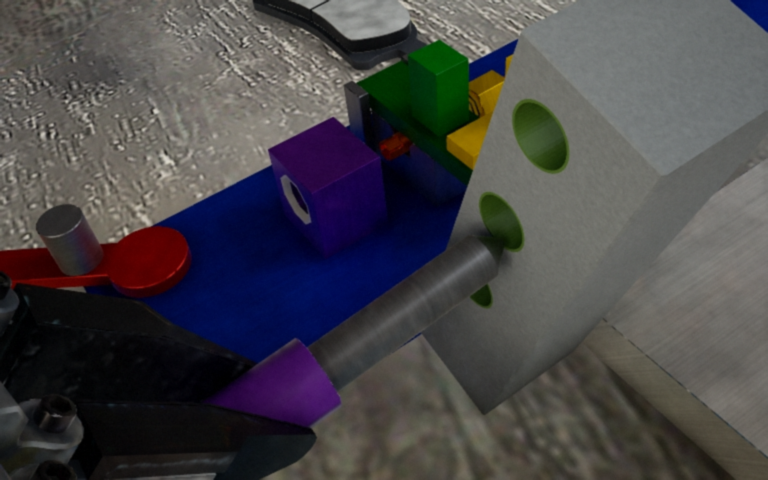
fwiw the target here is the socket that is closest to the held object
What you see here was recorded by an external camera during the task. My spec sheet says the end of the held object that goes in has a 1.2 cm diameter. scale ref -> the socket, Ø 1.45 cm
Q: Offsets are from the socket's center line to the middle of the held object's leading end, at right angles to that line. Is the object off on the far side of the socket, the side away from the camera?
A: Yes
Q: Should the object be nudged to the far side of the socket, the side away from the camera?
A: No
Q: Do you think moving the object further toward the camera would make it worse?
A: No
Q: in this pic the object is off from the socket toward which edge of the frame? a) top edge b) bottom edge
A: b
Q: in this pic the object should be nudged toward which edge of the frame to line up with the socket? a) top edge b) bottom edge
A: a
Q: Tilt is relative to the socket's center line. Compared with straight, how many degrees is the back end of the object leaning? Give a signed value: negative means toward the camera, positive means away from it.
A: +5°
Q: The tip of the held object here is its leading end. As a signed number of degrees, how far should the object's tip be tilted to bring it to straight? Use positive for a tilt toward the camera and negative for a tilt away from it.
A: -5°
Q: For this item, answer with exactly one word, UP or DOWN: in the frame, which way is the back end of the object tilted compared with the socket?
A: DOWN
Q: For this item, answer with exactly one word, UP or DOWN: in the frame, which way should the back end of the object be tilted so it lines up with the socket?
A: UP
